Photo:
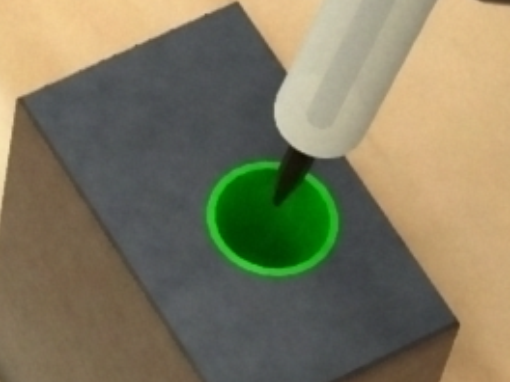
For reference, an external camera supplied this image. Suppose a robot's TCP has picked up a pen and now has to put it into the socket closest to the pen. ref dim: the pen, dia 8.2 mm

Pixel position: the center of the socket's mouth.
x=272, y=218
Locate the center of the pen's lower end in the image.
x=276, y=202
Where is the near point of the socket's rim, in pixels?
x=259, y=266
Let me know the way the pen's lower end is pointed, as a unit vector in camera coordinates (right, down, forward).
[-0.16, 0.45, 0.88]
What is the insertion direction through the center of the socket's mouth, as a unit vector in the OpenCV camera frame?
[-0.07, 0.50, 0.87]
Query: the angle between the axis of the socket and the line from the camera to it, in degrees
31
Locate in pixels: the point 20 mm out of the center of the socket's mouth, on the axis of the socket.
x=303, y=100
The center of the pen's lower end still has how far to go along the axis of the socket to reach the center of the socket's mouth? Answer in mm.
2.3 mm
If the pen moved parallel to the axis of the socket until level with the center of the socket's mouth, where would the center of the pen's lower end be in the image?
x=273, y=215
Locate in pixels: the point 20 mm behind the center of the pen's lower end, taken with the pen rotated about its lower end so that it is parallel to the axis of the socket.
x=308, y=83
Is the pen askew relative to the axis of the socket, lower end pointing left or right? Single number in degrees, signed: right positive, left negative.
-6
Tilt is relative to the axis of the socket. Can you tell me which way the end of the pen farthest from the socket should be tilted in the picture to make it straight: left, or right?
Left
